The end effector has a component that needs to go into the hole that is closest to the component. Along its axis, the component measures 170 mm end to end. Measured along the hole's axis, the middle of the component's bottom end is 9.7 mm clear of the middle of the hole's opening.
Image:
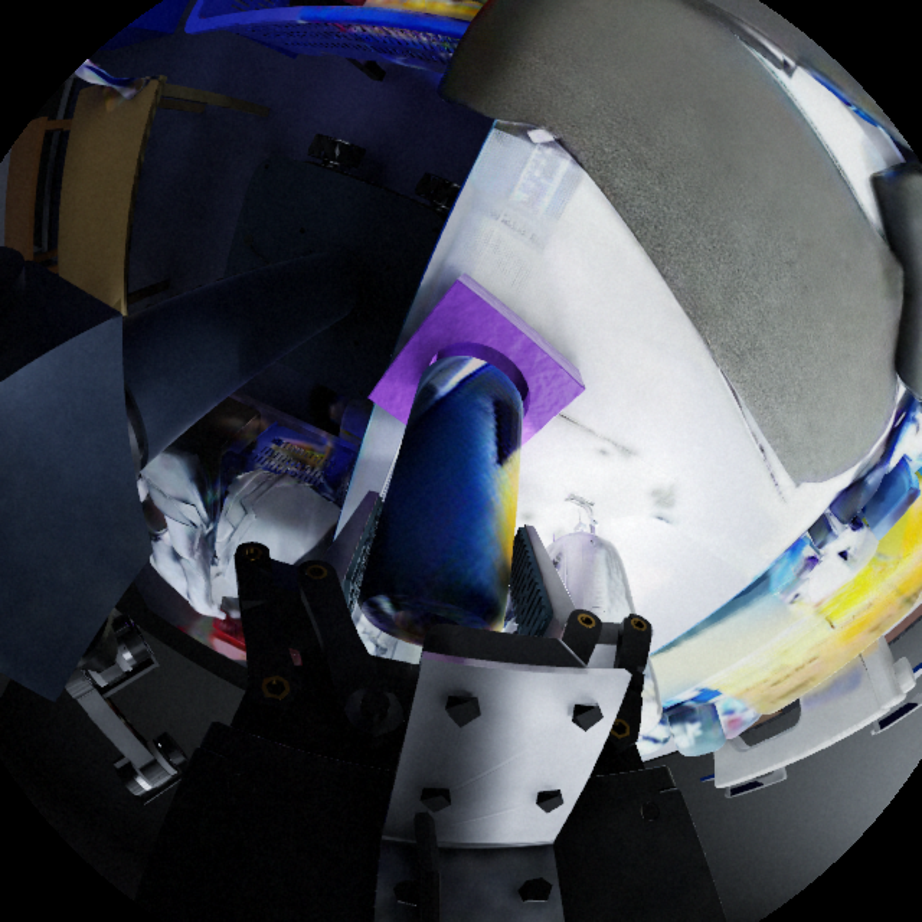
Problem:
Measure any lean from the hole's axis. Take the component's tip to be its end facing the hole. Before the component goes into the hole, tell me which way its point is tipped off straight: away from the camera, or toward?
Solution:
Toward
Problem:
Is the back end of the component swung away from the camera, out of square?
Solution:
Yes
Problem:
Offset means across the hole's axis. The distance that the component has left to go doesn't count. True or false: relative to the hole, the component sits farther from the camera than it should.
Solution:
True
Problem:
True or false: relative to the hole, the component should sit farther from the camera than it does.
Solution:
False
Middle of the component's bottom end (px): (471, 398)
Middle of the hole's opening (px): (479, 389)
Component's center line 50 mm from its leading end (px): (467, 440)
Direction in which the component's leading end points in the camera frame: [0.08, -0.63, 0.77]
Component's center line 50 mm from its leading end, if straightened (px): (461, 434)
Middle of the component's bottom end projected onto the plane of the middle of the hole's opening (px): (473, 393)
